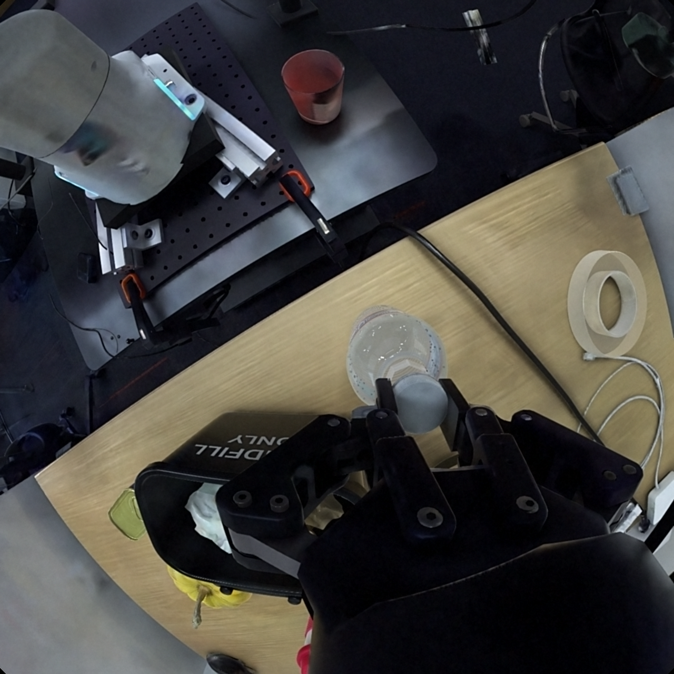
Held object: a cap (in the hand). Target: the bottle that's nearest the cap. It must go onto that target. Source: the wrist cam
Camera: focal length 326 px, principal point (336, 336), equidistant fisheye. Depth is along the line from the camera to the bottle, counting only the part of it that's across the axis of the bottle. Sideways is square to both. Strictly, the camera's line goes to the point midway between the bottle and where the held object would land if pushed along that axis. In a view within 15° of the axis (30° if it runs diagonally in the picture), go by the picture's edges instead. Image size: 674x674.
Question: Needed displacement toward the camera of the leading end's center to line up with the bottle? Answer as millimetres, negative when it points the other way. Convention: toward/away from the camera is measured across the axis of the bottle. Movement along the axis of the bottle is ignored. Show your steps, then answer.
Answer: Leading end at (415, 400), bottle at (409, 385)
Gap along the axis ≈ 2.0 mm
Pushed straight on, it lands at (415, 398)
Its miss has a component of 14.2 px away from the camera
Scale that way ≈ 1.87 px/mm
Offset = 14.2 / 1.87 = 7.6 mm
Final answer: +7.6
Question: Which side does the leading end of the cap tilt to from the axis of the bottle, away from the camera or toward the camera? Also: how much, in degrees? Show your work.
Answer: Leading end at (415, 400)
10 mm back along its center line: (419, 406)
If it were straight, that would be at (419, 406)
The difference has a component of 0.1 px toward the camera
At about 1.95 px/mm, that's 0.1 / 1.95 = 0.1 mm
Its rear end leans asin(0.1 / 10) = 1° that way, so its leading end points away from the camera
Final answer: Away, 1°
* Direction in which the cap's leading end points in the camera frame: [0.05, -0.13, 0.99]
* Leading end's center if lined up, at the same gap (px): (409, 387)
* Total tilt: 0°
